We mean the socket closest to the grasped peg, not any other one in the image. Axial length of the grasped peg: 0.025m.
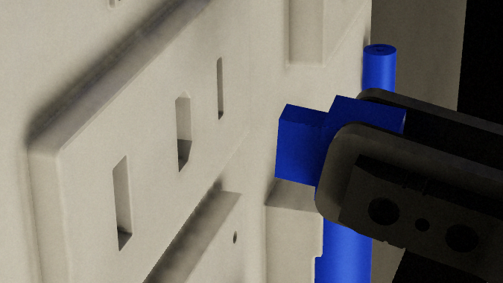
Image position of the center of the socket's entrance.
[184, 128]

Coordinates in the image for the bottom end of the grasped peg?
[281, 138]

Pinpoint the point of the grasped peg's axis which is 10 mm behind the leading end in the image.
[325, 148]

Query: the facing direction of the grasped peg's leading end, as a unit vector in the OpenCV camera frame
[-0.93, -0.22, 0.30]

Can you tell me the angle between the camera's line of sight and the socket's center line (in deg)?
70.9

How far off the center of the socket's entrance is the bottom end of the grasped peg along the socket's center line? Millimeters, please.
25 mm

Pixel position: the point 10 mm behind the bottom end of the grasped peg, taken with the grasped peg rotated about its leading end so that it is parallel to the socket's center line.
[325, 143]

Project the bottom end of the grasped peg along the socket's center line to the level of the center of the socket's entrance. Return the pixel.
[177, 126]

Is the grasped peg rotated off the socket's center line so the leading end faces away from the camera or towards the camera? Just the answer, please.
towards

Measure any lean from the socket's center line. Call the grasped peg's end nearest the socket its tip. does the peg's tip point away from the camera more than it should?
no

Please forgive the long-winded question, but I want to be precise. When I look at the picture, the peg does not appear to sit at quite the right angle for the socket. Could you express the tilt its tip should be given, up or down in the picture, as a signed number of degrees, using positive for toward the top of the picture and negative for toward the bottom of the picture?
-6.1°

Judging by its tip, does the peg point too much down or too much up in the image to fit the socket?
up

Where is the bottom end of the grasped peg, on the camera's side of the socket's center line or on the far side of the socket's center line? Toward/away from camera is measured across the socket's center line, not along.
camera's side

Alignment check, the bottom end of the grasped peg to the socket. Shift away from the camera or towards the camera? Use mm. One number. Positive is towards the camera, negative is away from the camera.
-5
